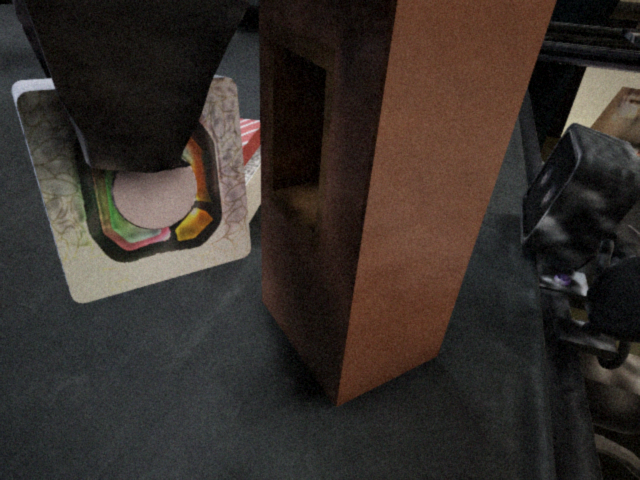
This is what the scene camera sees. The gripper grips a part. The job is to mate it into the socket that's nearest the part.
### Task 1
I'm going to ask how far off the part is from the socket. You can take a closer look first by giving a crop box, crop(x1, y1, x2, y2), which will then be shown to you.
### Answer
crop(20, 0, 410, 390)
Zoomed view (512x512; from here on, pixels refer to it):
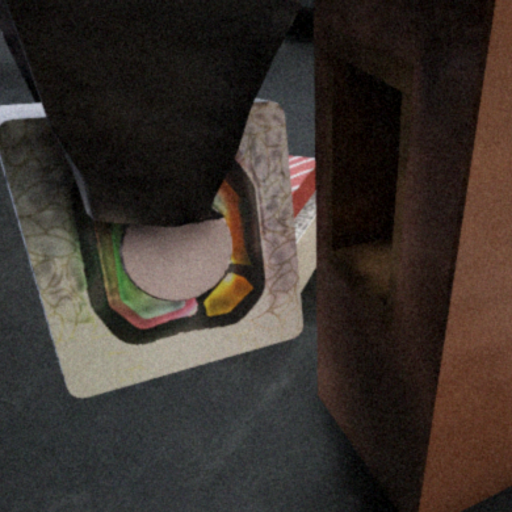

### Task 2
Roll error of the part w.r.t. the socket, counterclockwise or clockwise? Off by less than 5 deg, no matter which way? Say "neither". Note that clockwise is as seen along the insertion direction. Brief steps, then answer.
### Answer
Across its leading end, its midline runs from x=256, y=96 to x=279, y=313
Matched to the socket, that would run from x=266, y=100 to x=270, y=304
So it's rolled about 12° counterclockwise
So: counterclockwise

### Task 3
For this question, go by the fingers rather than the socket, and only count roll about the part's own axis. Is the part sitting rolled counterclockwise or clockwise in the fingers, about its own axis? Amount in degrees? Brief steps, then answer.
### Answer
Across its leading end, its midline runs from x=256, y=96 to x=279, y=313
Square in the fingers, that would run from x=260, y=97 to x=275, y=309
So it's rolled about 6° counterclockwise
So: counterclockwise, 6 deg

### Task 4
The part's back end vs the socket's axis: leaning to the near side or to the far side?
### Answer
near side
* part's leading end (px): x=268, y=213
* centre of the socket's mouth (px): x=361, y=185
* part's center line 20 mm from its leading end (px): x=150, y=233
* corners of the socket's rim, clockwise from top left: x=332, y=54, x=403, y=92, x=387, y=307, x=331, y=249
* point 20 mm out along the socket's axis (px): x=259, y=203
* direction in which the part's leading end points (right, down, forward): [0.83, -0.24, 0.49]
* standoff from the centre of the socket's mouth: 18.8 mm
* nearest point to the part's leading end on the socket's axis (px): x=266, y=202
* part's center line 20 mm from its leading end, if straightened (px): x=149, y=236
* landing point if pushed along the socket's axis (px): x=363, y=195
